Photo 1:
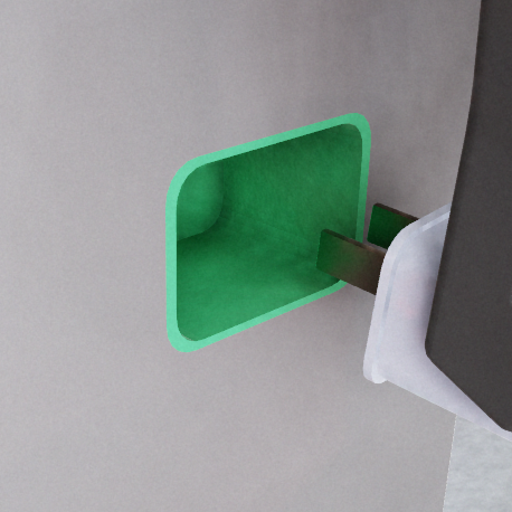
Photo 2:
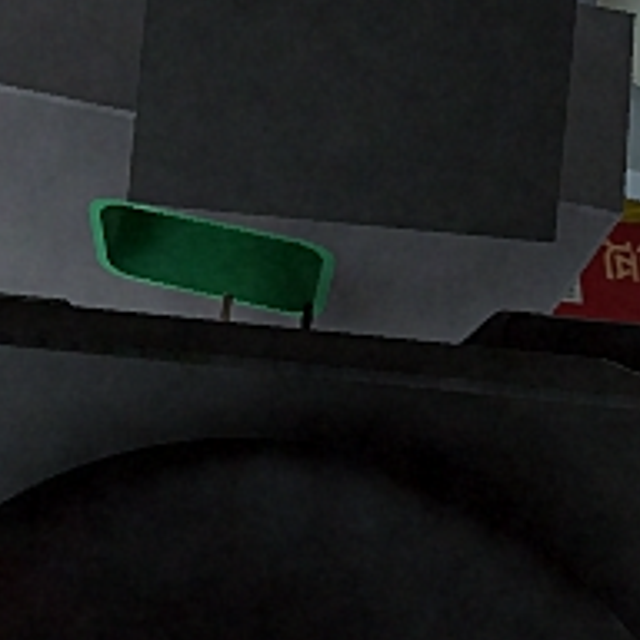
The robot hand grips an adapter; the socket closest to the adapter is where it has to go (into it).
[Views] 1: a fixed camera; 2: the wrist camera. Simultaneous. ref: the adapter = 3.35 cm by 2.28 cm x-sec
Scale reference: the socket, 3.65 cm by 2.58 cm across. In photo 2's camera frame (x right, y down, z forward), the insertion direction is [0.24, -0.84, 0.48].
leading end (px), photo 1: [346, 234]
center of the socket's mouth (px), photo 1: [273, 230]
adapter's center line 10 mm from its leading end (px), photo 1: [405, 259]
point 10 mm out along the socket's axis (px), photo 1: [327, 251]
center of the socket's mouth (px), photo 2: [209, 261]
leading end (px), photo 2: [268, 303]
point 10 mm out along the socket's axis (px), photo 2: [194, 315]
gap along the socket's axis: 4.2 mm
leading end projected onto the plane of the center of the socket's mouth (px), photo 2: [273, 281]
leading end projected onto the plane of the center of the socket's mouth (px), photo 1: [324, 226]
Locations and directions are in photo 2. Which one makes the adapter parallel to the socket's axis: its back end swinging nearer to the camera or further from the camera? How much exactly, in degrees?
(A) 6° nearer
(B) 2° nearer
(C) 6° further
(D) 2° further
A
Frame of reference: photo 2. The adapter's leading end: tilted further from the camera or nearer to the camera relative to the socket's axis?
nearer
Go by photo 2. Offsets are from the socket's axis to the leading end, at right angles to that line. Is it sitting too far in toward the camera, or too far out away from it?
Too far out away from it
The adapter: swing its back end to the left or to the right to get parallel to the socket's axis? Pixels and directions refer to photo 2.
left
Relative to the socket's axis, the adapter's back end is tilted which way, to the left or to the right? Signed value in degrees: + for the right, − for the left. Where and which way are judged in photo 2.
7
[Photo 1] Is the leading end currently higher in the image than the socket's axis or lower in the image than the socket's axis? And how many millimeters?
higher, 3.1 mm
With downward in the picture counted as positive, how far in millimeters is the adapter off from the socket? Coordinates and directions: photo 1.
-3.1 mm
